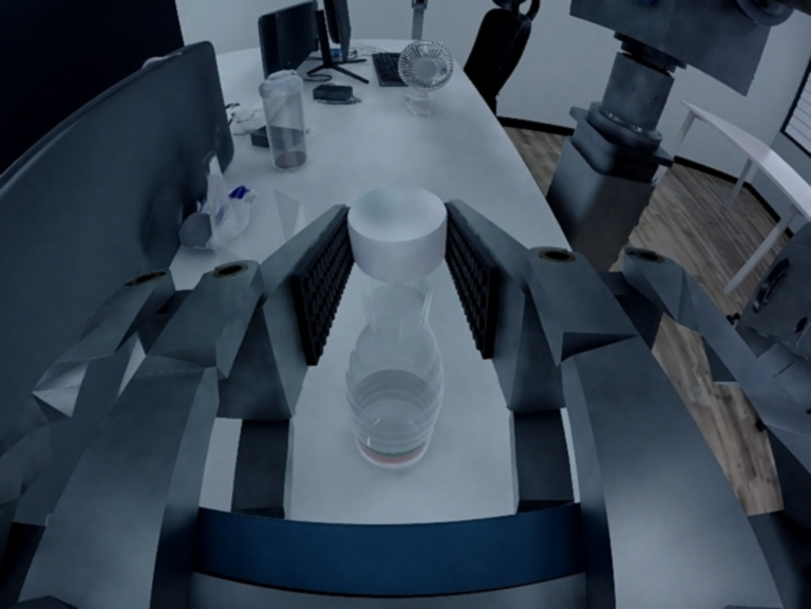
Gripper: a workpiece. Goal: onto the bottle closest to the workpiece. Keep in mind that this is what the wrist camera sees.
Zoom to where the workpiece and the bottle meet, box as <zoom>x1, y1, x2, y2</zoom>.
<zoom>300, 180, 490, 370</zoom>
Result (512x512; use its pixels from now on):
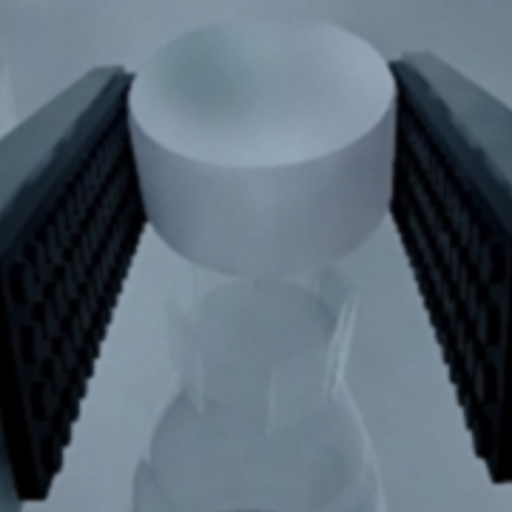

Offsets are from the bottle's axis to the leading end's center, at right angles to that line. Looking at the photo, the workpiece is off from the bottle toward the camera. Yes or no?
No

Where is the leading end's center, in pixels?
x=267, y=195

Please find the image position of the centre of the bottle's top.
x=262, y=295

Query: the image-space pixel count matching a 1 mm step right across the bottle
6.9

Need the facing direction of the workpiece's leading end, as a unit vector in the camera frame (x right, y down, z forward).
[0.03, 0.64, 0.76]

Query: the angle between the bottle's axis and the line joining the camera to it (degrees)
41 degrees

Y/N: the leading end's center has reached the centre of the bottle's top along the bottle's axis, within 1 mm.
No

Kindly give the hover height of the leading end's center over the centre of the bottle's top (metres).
0.016 m

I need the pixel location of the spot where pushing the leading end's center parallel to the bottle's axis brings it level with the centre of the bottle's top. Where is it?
x=263, y=275
